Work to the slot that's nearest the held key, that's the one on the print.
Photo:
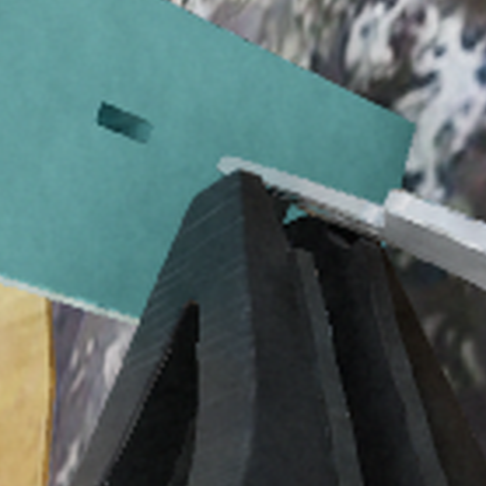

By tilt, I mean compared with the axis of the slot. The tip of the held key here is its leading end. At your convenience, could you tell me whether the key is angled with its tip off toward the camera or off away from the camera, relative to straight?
Away

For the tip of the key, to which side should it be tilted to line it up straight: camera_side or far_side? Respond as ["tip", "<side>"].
["tip", "camera_side"]

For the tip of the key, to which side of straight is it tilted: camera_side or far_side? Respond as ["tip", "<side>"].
["tip", "far_side"]

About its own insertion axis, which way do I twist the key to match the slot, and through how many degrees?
Counterclockwise, through 9 degrees.

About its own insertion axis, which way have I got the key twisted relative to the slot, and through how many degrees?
Clockwise, through 9 degrees.

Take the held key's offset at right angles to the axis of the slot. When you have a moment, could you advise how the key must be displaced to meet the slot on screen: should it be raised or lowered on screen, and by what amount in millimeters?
Raised, 5.7 mm

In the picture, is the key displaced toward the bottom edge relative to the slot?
Yes

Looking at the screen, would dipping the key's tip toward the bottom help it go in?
Yes

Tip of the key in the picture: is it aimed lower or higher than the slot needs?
higher

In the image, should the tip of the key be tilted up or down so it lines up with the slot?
down

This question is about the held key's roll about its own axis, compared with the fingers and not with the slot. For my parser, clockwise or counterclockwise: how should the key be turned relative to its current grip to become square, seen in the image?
counterclockwise
